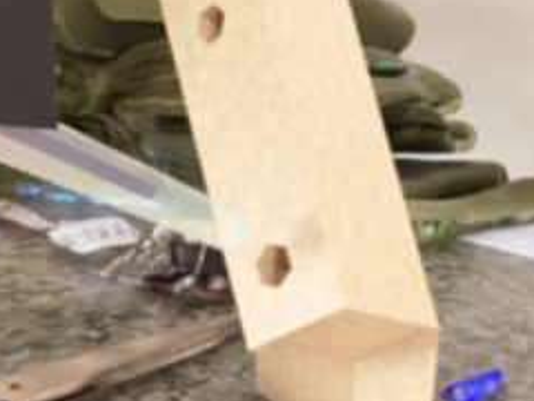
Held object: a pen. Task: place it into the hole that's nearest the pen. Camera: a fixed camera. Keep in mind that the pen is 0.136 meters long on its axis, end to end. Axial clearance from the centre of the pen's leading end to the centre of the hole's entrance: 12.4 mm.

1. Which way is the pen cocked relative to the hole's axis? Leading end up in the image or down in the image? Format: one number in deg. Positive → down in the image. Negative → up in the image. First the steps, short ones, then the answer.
Leading end at (233, 232)
30 mm back along its center line: (98, 173)
If it were straight, that would be at (95, 189)
The difference has a component of 16.7 px up in the image
At about 7.04 px/mm, that's 16.7 / 7.04 = 2.4 mm
Its rear end leans asin(2.4 / 30) = 5° that way, so its leading end points down in the image
Final answer: 5
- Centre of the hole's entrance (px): (273, 265)
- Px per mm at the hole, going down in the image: 5.1
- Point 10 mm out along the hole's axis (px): (239, 256)
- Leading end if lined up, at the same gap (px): (230, 254)
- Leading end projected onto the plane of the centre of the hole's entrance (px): (276, 246)
